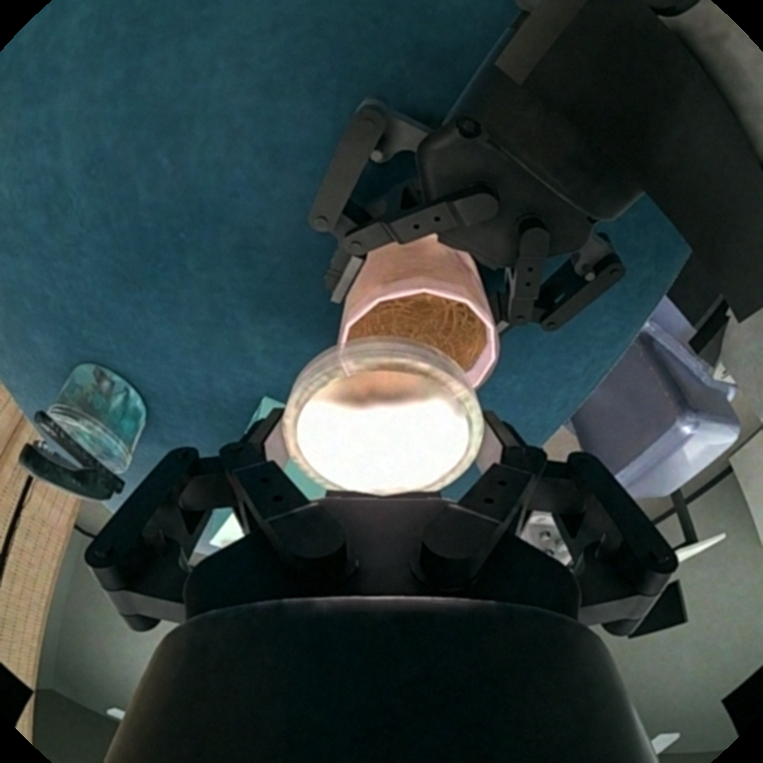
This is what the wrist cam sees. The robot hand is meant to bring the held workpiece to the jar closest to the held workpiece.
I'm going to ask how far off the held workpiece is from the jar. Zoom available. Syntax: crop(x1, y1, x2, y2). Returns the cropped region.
crop(190, 240, 560, 610)
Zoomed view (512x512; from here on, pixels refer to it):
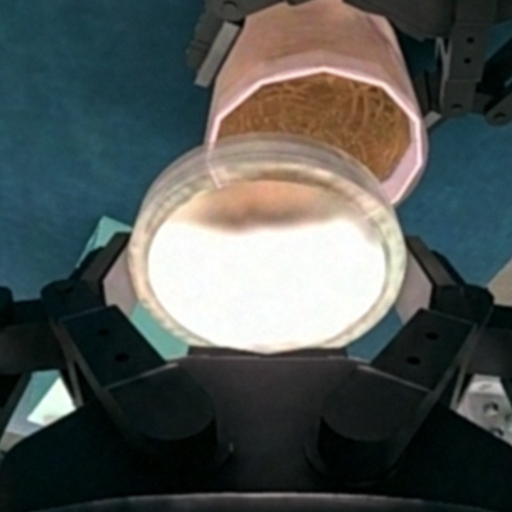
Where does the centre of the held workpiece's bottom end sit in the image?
x=267, y=248
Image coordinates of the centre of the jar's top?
x=312, y=162
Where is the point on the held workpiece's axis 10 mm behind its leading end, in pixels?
x=266, y=270
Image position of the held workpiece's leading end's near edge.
x=256, y=132
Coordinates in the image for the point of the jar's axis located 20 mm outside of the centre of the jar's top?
x=317, y=205
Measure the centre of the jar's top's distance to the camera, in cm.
16.6 cm
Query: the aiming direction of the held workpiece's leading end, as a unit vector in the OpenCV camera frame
[0.01, -0.58, 0.81]
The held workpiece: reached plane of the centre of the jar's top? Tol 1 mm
no
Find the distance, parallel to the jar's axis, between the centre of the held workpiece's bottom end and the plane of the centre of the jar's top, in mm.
29 mm
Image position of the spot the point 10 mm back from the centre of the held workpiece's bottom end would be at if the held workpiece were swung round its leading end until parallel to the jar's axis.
x=267, y=275
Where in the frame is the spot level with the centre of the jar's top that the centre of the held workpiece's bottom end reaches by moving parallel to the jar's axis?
x=267, y=183
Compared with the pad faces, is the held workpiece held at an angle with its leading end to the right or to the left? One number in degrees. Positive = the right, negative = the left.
0
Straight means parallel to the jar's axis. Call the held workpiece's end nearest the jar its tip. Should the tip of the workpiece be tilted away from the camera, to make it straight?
No
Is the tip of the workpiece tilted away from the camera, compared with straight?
Yes
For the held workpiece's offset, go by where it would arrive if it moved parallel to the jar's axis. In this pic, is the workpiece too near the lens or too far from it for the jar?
Too far
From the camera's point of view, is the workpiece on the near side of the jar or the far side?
The far side.
